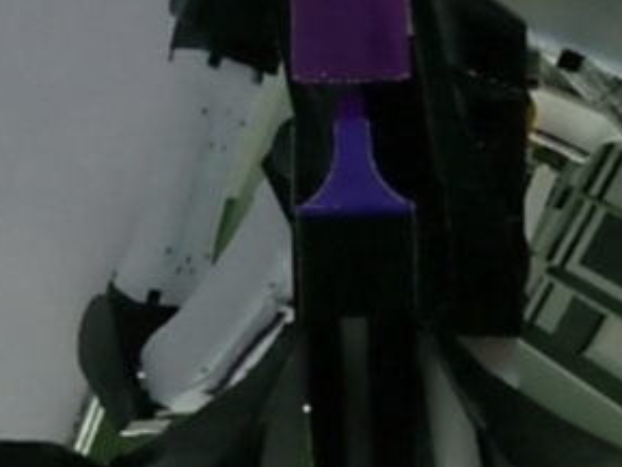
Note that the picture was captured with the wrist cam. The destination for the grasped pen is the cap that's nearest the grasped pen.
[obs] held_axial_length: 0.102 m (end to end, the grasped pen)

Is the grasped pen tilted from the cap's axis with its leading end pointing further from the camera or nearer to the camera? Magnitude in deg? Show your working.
If it were straight, the grasped pen would be seen about 85° from end-on
It's seen about 82° from end-on
Its rear end leans 85 - 82 = 3° nearer to the camera, so its leading end points further from the camera
=> Further, 3°
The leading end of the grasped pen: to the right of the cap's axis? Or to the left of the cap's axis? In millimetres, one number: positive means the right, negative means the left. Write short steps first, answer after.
Leading end at (351, 92), cap at (350, 77)
Gap along the axis ≈ 3.3 mm
Pushed straight in, it lands at (350, 77)
Its miss has a component of 0.1 px to the left
Scale that way ≈ 4.34 px/mm
Offset = 0.1 / 4.34 = 0.0 mm
=> 0.0
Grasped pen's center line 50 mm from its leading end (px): (359, 307)
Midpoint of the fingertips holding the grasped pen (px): (360, 312)
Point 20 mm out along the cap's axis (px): (352, 164)
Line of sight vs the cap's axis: 83°
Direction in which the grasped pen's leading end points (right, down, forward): [-0.04, -1.00, -0.03]
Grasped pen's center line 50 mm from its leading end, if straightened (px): (355, 304)
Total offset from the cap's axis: 0.3 mm
